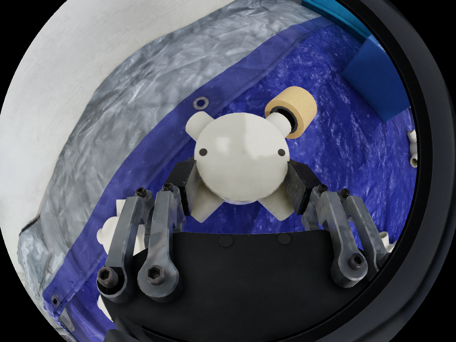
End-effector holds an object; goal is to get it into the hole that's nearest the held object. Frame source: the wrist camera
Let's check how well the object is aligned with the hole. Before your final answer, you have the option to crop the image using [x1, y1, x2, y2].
[210, 80, 320, 190]
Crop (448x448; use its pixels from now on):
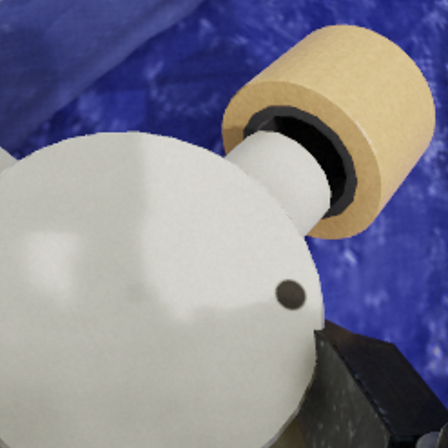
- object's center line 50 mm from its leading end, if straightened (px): (151, 314)
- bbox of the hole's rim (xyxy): [252, 116, 345, 209]
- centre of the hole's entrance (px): (298, 163)

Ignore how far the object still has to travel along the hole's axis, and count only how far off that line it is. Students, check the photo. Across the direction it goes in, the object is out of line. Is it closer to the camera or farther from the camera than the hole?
Closer

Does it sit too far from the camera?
No.
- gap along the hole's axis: 0.70 cm
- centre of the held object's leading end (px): (286, 175)
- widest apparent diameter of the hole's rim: 108 px
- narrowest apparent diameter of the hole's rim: 74 px
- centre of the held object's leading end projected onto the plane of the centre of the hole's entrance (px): (301, 160)

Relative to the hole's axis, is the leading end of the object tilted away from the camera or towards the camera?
towards
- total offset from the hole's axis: 0.16 cm
